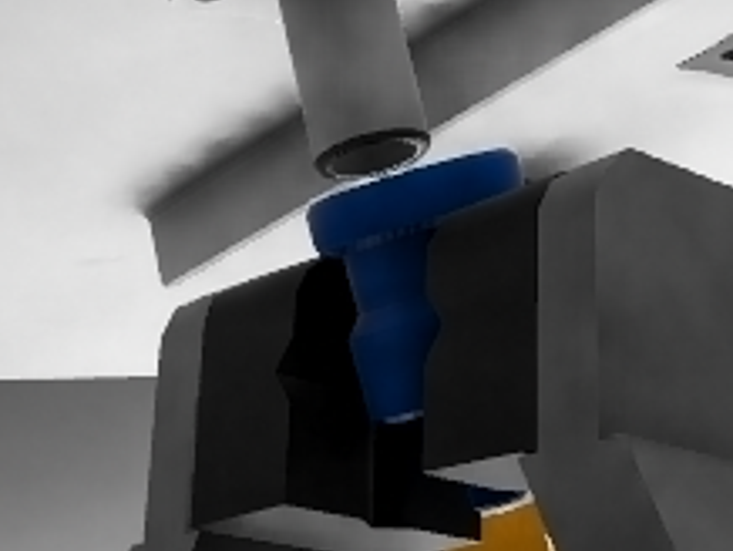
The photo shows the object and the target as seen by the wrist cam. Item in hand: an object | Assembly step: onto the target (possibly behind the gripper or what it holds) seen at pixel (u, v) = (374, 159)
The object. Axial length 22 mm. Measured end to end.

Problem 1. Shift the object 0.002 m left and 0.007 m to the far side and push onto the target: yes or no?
No. Tilt the object's rear end 2.3° left and 13.8° to the near side, pivoting on its leading end. Then make that move, and slide it straight on.
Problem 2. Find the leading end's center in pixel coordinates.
x=409, y=178
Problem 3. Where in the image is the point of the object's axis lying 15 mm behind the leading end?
x=471, y=397
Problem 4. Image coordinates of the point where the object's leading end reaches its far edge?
x=409, y=185
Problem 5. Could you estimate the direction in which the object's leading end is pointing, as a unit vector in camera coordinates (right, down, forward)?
[-0.28, -0.95, 0.13]
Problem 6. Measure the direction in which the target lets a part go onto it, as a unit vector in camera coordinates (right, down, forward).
[-0.25, -0.90, 0.36]
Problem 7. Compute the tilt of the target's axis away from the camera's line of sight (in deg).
71.4°
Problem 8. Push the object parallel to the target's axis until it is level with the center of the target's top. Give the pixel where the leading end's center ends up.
x=396, y=122
